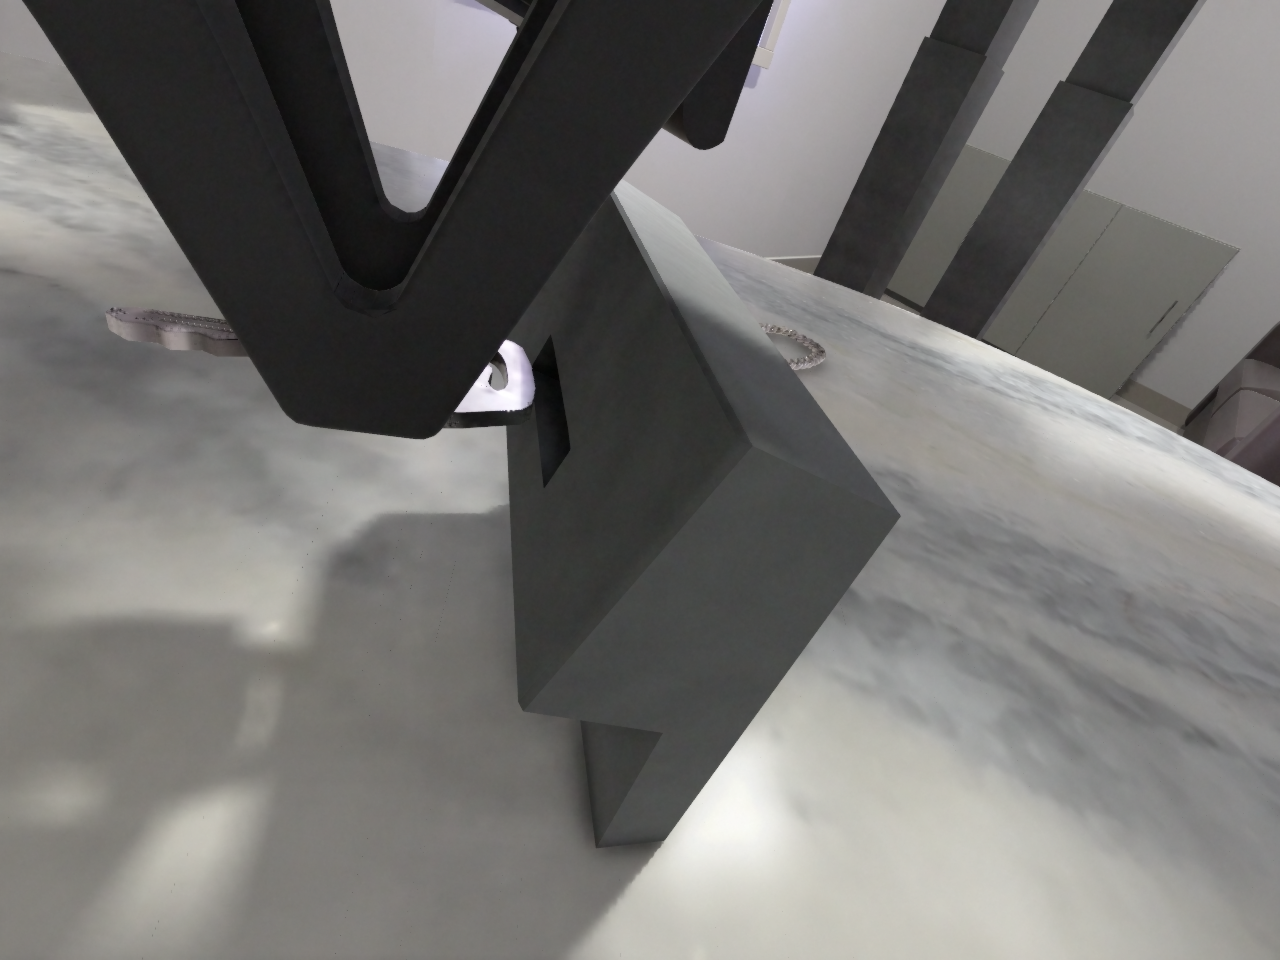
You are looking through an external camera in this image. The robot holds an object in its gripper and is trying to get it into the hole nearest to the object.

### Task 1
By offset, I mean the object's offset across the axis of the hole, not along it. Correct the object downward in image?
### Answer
Yes
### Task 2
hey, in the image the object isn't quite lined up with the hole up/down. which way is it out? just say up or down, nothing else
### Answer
up
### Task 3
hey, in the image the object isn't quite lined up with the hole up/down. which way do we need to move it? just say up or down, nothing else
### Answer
down
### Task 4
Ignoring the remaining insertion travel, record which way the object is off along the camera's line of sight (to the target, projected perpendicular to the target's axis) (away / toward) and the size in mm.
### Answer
Away, 2.8 mm
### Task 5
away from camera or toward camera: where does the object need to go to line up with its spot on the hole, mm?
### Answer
toward camera, 2.8 mm
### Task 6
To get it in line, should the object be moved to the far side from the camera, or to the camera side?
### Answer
To the camera side, 2.8 mm.
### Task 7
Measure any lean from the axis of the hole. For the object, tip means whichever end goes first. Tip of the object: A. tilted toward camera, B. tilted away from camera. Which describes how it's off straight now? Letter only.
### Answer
A
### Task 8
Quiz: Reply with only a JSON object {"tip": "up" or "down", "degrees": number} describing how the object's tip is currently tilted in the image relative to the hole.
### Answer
{"tip": "up", "degrees": 15}
